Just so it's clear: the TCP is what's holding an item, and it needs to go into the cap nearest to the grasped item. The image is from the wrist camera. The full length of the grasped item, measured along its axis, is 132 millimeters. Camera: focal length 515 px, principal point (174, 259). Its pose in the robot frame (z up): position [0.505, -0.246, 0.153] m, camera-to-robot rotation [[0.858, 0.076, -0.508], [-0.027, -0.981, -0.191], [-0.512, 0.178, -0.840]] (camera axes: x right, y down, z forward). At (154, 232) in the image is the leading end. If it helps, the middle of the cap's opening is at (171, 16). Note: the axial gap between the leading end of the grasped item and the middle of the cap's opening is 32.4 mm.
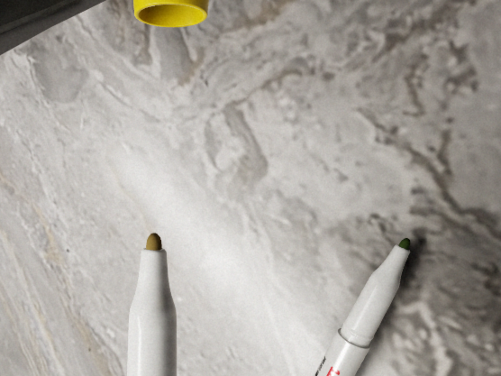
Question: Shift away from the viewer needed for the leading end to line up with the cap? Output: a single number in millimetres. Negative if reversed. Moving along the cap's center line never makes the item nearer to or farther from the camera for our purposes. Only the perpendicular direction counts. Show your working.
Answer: Leading end at (154, 232), cap at (171, 16)
Gap along the axis ≈ 32.4 mm
Pushed straight in, it lands at (155, 21)
Its miss has a component of 5.5 px away from the viewer
Scale that way ≈ 2.19 px/mm
Offset = 5.5 / 2.19 = 2.5 mm
So: -2.5
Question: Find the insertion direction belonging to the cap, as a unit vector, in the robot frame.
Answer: [0.00, 1.00, -0.07]
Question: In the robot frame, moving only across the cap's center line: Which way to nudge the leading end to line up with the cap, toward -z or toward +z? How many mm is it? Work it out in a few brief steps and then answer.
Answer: Move to the right ≈ 2.4 mm, along [0.85, -0.04, -0.53]
Move away from the viewer ≈ -2.5 mm, along [-0.53, -0.06, -0.84]
z: 2.4 × -0.53 + -2.5 × -0.84 = 0.8 mm
So: +z, 0.8 mm
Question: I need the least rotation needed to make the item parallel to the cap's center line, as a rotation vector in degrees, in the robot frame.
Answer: [-1, 0, 1]
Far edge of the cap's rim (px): (170, 26)
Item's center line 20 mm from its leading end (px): (152, 351)
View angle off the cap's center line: 72 degrees
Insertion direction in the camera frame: [0.01, -0.99, -0.13]
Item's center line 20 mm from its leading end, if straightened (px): (153, 352)
